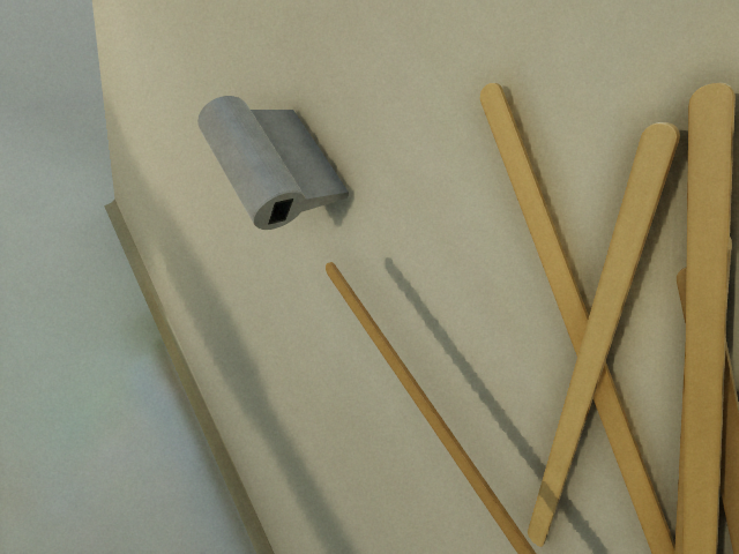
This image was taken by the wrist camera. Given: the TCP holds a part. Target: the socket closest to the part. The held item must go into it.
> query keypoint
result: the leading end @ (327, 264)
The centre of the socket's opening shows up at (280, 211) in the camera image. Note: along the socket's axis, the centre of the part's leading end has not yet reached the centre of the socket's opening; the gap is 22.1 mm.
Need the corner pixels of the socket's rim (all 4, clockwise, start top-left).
(275, 203), (291, 200), (284, 219), (269, 222)

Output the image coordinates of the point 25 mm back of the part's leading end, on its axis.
(377, 336)

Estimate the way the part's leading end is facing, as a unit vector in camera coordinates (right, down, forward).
[-0.55, -0.77, 0.32]

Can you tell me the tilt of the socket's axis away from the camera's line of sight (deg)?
60°

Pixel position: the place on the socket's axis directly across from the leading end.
(316, 271)

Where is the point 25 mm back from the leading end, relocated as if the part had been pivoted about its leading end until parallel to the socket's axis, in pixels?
(373, 340)

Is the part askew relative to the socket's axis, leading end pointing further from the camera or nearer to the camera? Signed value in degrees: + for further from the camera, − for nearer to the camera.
3

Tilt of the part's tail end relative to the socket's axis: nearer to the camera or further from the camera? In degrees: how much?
Nearer, 3°

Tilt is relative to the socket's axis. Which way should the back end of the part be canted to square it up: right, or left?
It should be canted left.

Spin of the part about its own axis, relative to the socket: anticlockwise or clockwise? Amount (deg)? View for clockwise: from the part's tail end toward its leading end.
Hard to tell from this view: probably between 3° clockwise and 29° anticlockwise. A closer look or another angle would help.

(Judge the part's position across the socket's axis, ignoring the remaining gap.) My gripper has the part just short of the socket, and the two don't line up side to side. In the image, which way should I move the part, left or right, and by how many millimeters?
Left, 4 mm

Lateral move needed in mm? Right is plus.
-4 mm

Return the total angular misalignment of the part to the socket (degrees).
4°
